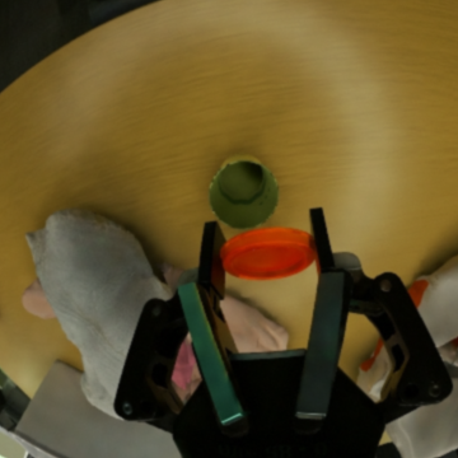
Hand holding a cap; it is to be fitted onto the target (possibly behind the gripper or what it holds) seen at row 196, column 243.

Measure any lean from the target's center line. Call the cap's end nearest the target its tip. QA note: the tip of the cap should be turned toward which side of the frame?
Right

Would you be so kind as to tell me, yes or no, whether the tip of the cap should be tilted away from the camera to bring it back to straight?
Yes

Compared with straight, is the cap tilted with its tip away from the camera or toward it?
It's tilted with its tip toward the camera.

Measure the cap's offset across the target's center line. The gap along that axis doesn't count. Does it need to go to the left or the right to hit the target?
left

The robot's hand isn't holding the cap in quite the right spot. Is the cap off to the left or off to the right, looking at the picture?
It's off to the right.

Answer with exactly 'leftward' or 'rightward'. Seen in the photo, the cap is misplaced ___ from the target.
rightward

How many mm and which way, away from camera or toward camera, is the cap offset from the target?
19 mm away from the camera.

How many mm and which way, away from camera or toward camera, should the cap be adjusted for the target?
19 mm toward the camera.
